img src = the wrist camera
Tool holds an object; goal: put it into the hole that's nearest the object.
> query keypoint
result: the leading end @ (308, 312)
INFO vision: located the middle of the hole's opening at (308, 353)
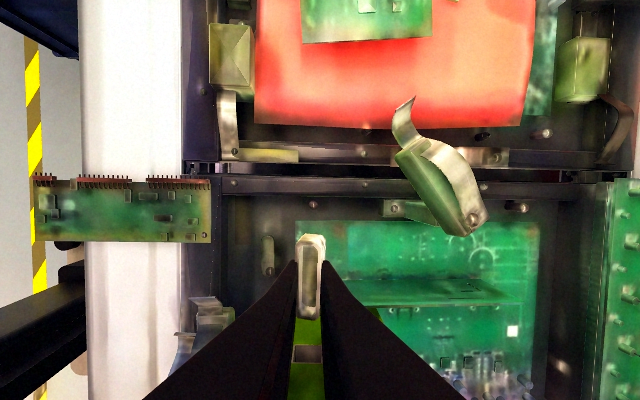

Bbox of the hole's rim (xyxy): [292, 345, 322, 362]
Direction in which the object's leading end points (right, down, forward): [-0.04, 0.98, 0.20]
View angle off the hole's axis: 56 degrees
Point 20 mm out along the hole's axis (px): (309, 309)
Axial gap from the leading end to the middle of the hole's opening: 16.3 mm

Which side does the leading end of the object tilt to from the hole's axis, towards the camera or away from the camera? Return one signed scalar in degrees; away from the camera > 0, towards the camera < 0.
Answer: 9

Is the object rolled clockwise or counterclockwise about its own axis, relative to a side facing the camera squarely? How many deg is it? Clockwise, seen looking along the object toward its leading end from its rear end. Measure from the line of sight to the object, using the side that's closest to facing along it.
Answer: Clockwise, 12 degrees

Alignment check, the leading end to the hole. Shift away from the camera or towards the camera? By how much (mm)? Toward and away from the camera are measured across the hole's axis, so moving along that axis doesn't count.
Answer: Towards, 4.2 mm

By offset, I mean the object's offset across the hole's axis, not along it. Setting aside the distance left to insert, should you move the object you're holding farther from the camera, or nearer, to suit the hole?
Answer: Nearer

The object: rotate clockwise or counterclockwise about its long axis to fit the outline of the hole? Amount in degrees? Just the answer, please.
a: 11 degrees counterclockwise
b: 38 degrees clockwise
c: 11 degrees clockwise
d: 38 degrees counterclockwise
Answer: a

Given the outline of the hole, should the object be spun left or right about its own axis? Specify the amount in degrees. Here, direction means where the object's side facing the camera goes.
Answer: Right, 11 degrees
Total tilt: 9 degrees
